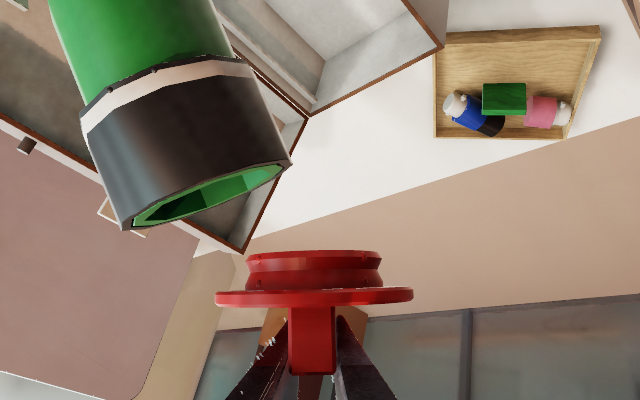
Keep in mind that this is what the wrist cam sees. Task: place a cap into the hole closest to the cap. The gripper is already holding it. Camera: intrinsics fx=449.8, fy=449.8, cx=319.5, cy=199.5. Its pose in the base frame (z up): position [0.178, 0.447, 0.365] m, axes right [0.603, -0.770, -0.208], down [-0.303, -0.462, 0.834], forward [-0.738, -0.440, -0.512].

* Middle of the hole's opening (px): (210, 196)
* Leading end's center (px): (313, 255)
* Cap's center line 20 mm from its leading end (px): (315, 323)
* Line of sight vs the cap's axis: 86 deg
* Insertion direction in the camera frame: [-0.39, -0.92, 0.06]
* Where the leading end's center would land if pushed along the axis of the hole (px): (273, 160)
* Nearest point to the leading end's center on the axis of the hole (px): (245, 281)
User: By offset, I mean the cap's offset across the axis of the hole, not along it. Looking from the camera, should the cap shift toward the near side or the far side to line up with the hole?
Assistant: Far side
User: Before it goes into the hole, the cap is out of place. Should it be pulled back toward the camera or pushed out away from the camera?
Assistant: Pushed out
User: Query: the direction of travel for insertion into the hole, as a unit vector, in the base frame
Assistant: [0.00, 0.70, -0.71]
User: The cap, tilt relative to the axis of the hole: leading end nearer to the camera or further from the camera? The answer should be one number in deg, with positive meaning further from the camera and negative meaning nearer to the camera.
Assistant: 5
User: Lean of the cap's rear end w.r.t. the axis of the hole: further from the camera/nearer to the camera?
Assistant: Nearer
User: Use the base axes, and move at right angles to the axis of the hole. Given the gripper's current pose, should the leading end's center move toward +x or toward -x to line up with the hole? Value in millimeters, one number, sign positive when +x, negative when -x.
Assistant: -30
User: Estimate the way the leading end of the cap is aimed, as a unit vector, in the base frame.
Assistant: [0.15, 0.39, -0.91]
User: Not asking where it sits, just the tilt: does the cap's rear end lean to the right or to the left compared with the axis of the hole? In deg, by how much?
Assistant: Left, 22 deg
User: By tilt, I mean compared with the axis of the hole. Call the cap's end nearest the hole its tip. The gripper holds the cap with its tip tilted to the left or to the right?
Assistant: The tip is tilted to the right.
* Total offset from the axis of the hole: 31 mm
